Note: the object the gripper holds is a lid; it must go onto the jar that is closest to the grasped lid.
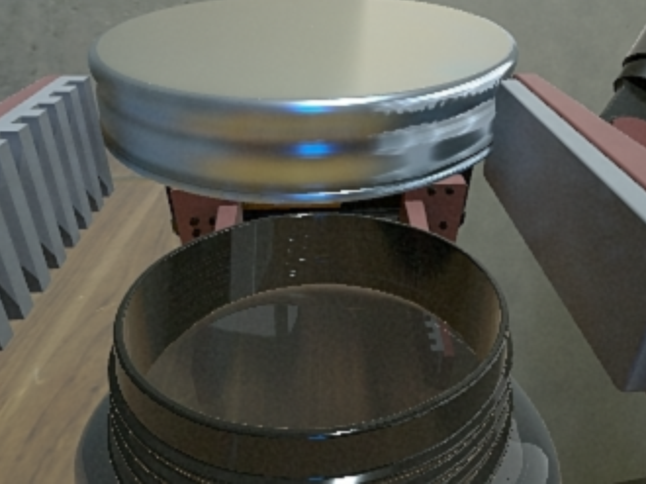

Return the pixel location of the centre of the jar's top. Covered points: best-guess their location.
[317, 280]
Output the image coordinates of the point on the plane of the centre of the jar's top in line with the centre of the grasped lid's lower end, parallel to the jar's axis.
[315, 256]
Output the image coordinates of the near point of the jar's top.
[317, 438]
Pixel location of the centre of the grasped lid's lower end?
[315, 97]
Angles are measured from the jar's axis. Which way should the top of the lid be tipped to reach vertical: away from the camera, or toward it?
away
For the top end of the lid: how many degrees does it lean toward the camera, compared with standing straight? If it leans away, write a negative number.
+15°
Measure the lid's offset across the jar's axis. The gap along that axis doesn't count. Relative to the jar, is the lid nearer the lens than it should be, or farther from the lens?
Farther
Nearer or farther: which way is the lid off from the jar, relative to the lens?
Farther
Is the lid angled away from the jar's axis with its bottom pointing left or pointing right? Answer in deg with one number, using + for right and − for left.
1
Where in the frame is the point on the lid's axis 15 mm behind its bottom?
[314, 30]
